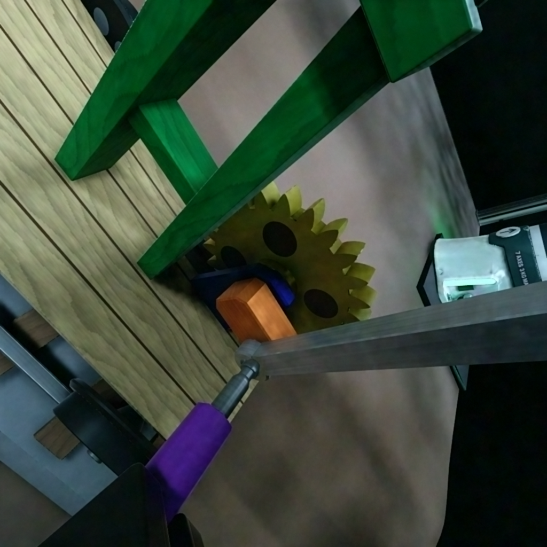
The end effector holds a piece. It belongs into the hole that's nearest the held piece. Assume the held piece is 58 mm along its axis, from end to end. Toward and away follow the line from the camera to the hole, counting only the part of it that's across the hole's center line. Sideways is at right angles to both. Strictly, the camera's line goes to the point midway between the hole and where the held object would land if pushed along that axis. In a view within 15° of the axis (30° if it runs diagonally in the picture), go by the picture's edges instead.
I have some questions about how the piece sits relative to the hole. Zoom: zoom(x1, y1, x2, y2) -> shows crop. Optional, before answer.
zoom(150, 290, 310, 450)
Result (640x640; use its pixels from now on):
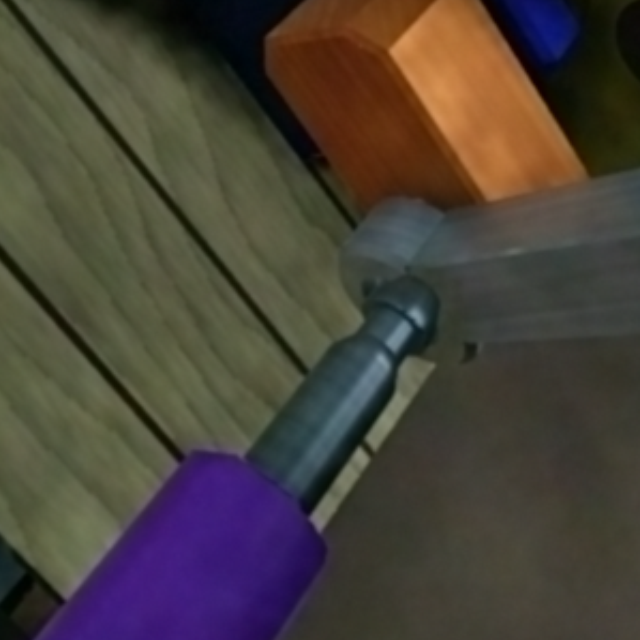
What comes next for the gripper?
Tilt the piece's tail end 7° away from the camera, pivoting on its leading end. Shift the piece 0.0099 m away from the camera. Then slide it straight in.
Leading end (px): (419,293)
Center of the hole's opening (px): (400,310)
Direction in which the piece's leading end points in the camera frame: [0.49, -0.49, 0.73]
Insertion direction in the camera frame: [0.53, -0.56, 0.63]
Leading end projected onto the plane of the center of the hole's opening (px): (433,274)
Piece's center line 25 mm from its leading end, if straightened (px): (196,590)
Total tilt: 7°
